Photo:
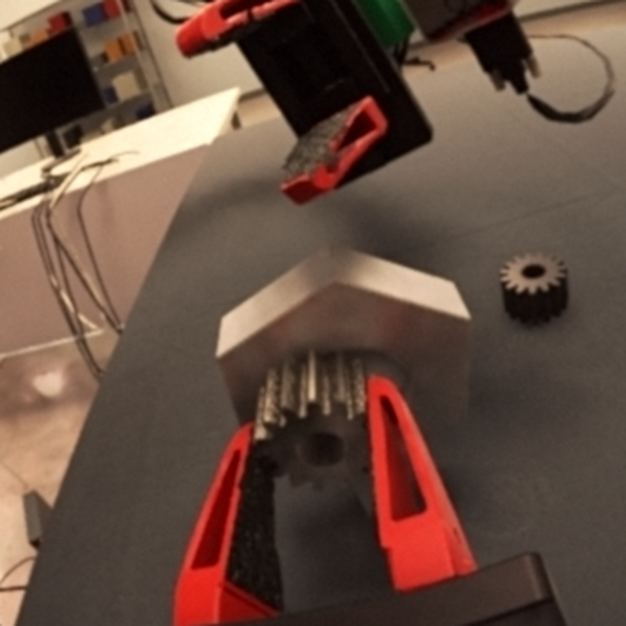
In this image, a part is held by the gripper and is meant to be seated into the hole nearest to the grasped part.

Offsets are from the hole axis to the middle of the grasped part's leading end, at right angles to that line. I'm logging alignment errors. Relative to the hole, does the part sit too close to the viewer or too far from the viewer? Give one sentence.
It sits too close to the viewer.
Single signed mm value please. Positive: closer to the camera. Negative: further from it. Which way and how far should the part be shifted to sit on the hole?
-4.5
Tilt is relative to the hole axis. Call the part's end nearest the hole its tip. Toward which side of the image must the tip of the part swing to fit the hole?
Left
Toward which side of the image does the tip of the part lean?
Right
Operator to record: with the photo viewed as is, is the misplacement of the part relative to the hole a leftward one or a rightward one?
Leftward
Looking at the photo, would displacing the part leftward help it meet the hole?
No
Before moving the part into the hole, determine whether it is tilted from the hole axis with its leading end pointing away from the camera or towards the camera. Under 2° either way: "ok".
Away
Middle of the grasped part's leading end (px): [321, 397]
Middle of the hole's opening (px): [352, 394]
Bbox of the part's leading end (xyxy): [260, 348, 382, 439]
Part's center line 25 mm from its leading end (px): [322, 449]
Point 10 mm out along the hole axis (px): [355, 414]
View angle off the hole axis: 44.7°
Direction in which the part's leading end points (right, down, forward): [-0.02, -0.36, 0.93]
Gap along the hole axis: 4.1 mm
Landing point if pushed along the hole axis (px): [320, 388]
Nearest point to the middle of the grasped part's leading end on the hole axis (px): [353, 402]
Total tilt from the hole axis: 4.7°
